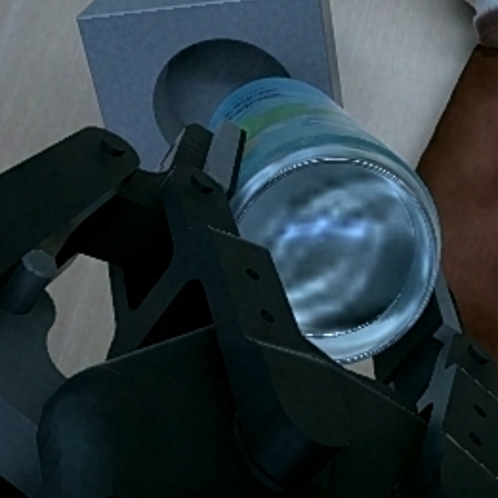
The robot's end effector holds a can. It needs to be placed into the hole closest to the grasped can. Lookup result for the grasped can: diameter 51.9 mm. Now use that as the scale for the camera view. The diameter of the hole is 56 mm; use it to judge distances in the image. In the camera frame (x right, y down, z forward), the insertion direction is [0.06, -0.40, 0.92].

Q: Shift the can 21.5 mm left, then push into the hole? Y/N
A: No. Swing the can's tail end 6° left and 18° to the far side, pivoting on its leading end. Then make that move, and slide it straight in.
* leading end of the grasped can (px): (276, 147)
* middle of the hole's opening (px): (226, 108)
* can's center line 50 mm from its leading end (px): (292, 181)
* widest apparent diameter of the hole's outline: 149 px
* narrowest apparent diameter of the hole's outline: 133 px
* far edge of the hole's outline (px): (209, 171)
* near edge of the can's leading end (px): (293, 79)
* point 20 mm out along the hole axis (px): (217, 132)
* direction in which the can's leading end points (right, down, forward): [-0.13, -0.13, 0.98]
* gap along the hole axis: 17.4 mm
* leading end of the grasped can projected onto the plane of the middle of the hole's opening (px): (280, 126)
